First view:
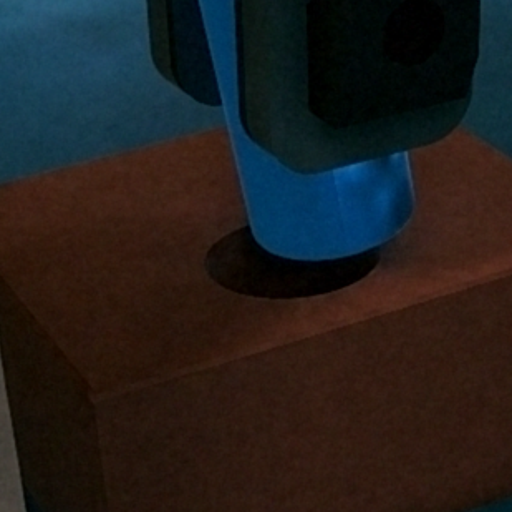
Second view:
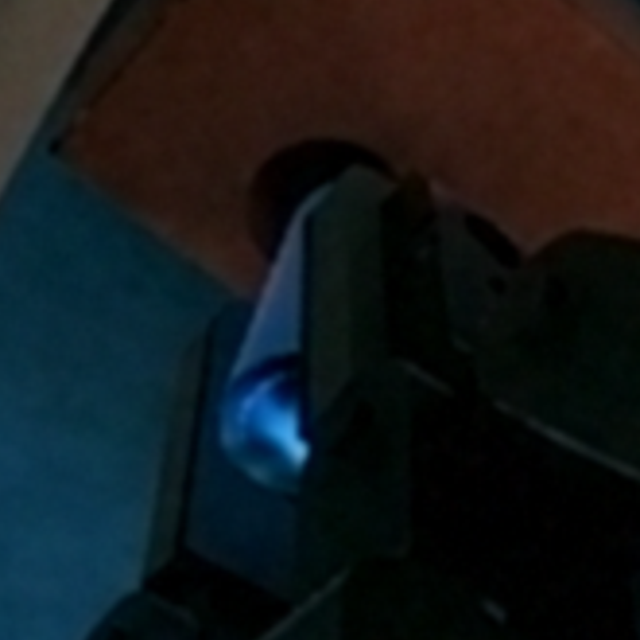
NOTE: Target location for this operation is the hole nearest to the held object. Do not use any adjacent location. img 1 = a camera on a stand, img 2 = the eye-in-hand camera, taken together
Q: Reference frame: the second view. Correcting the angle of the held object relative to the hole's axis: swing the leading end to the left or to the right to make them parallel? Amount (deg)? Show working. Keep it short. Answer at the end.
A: Leading end at (366, 247)
10 mm back along its center line: (355, 289)
If it were straight, that would be at (366, 296)
The difference has a component of 11.3 px to the left
At about 9.57 px/mm, that's 11.3 / 9.57 = 1.2 mm
Its rear end leans asin(1.2 / 10) = 7° that way, so its leading end points to the right
=> 7° left

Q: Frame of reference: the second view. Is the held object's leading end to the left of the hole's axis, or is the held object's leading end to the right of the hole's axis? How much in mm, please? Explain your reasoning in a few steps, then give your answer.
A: Leading end at (366, 247), hole at (325, 212)
Gap along the axis ≈ 2.7 mm
Pushed straight in, it lands at (366, 235)
Its miss has a component of 41.9 px to the right
Scale that way ≈ 8.93 px/mm
Offset = 41.9 / 8.93 = 4.7 mm
=> 4.7 mm right

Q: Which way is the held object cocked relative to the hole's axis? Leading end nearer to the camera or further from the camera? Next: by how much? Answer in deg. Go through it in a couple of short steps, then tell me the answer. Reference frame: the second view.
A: If it were straight, the held object would be seen about 31° from end-on
It's seen about 27° from end-on
Its rear end leans 31 - 27 = 4° nearer to the camera, so its leading end points further from the camera
=> 4° further

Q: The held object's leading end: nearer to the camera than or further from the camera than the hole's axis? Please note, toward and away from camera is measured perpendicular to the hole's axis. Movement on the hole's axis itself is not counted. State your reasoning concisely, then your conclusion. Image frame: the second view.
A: The second view: leading end at (366, 247), hole at (325, 212)
The first view: leading end at (333, 217), hole at (292, 256)
Let g be the gap along the axis, d the offset away from the second view's camera, and s the offset to the right in the second view
s ≈ 4.7 mm
In the second view it looks 3.6 mm out along the axis: 0.49 g + 0.87 d - 0.03 s = 3.6
In the first view it looks 3.7 mm out along the axis: 0.89 g - 0.21 d + 0.41 s = 3.7
Solving: g = 2.7 mm, d = 2.8 mm
=> Further
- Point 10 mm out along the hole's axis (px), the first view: (285, 168)
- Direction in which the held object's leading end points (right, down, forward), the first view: [0.18, 0.82, 0.54]
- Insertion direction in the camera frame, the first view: [0.07, 0.88, 0.48]
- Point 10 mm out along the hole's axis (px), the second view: (322, 259)
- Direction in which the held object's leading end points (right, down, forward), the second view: [0.18, -0.25, 0.95]
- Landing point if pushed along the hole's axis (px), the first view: (335, 240)
